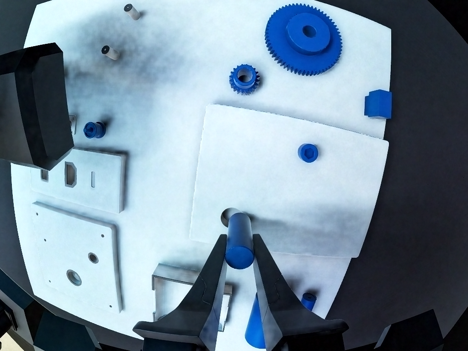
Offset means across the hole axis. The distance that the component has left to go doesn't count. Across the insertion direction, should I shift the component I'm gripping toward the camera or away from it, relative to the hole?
I should shift it toward the camera.

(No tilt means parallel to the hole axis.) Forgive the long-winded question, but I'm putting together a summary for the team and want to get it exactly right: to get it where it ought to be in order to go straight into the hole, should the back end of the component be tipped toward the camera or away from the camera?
Toward

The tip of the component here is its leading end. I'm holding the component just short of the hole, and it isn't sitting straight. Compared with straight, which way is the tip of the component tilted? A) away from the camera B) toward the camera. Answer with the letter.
B

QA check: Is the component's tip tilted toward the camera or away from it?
The tip is tilted 2° toward the camera.

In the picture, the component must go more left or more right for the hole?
More left
